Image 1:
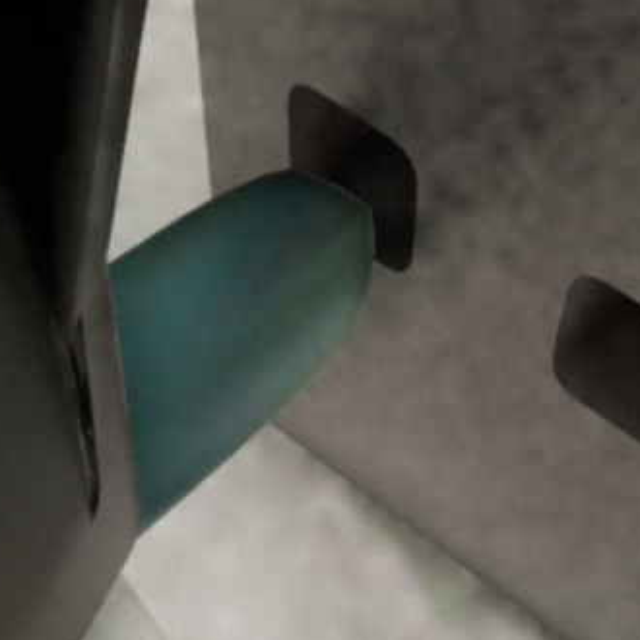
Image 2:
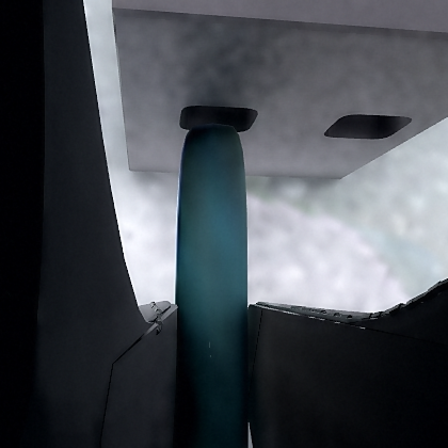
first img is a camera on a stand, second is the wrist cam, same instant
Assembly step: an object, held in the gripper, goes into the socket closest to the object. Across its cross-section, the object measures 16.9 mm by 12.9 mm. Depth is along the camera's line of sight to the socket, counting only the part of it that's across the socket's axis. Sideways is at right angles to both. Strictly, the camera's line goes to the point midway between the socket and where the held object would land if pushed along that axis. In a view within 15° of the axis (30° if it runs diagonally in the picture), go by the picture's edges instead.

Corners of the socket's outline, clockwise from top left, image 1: [287, 69], [422, 159], [409, 284], [289, 201]
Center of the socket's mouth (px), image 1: [351, 182]
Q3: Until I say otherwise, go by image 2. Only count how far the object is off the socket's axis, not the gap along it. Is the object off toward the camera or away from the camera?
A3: away from the camera
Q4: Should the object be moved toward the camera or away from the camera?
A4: toward the camera
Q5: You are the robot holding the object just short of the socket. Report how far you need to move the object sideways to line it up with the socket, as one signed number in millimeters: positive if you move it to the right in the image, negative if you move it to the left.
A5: +0.6 mm
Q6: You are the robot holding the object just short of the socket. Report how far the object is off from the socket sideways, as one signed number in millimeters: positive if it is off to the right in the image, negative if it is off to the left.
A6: -0.6 mm
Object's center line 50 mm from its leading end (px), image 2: [211, 396]
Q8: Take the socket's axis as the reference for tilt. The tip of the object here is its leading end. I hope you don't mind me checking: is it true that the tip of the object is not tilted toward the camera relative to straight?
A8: Yes
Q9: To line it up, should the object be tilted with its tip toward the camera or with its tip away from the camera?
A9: Tilt it 10° with its tip toward the camera.
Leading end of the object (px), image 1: [344, 227]
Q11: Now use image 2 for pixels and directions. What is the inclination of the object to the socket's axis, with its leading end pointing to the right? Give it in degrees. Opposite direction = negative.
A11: 0
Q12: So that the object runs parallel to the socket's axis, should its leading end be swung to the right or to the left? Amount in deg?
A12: 0°
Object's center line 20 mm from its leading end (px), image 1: [181, 355]
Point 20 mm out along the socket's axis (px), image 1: [184, 338]
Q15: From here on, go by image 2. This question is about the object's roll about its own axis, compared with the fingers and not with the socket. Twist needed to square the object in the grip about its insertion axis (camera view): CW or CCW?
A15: CW
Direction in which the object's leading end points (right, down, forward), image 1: [0.56, -0.52, 0.64]
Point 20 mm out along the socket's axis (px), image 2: [215, 228]
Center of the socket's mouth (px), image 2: [217, 119]
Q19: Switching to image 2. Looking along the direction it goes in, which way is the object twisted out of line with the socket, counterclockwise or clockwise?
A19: It's twisted 7° counterclockwise out of line.
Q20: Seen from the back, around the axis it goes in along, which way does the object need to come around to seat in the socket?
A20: Clockwise
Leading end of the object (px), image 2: [213, 131]
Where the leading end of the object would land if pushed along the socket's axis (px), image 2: [213, 127]
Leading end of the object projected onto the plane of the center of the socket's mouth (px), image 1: [349, 223]
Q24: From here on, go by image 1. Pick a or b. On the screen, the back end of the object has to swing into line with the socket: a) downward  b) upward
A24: a
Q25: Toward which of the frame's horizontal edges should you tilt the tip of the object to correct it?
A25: Toward the top edge
